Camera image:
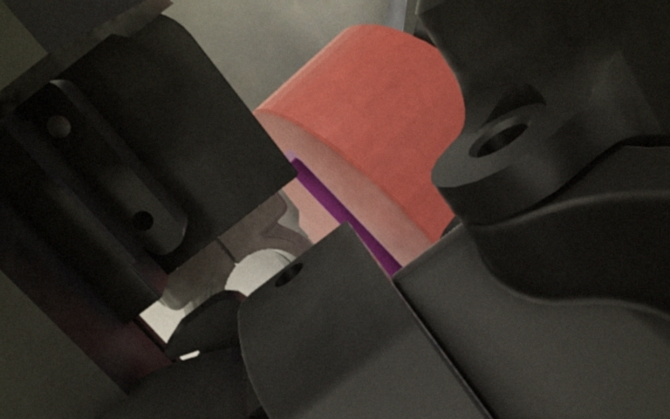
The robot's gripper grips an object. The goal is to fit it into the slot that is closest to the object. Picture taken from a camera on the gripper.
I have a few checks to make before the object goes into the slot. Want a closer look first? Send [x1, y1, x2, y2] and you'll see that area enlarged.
[210, 50, 560, 400]
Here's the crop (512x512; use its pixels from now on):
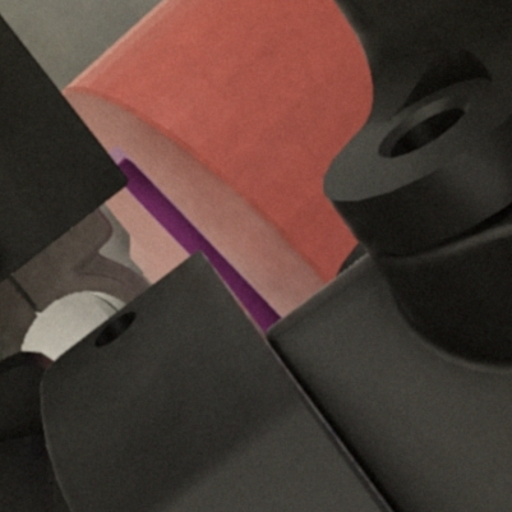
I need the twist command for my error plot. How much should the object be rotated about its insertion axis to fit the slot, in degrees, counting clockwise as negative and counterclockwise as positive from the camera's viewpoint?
14°
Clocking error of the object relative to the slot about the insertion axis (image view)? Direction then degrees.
CW 14 deg
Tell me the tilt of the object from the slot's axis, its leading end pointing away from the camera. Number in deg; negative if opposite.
10
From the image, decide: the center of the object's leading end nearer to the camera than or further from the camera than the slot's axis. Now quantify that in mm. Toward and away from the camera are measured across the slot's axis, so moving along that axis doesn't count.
Nearer, 5 mm
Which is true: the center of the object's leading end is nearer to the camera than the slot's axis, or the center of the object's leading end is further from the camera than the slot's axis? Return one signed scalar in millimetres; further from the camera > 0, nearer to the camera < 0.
-5
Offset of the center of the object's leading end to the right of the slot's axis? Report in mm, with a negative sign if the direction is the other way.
-6
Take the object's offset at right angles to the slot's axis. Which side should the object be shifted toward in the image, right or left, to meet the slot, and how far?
Right, 6 mm
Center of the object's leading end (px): (150, 285)
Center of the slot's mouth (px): (214, 264)
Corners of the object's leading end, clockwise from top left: (57, 185), (86, 178), (243, 384), (205, 376)
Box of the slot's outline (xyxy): [110, 154, 327, 365]
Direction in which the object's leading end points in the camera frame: [0.66, -0.64, 0.39]
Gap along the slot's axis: 12 mm
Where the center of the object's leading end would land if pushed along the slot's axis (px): (196, 239)
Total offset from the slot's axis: 7 mm
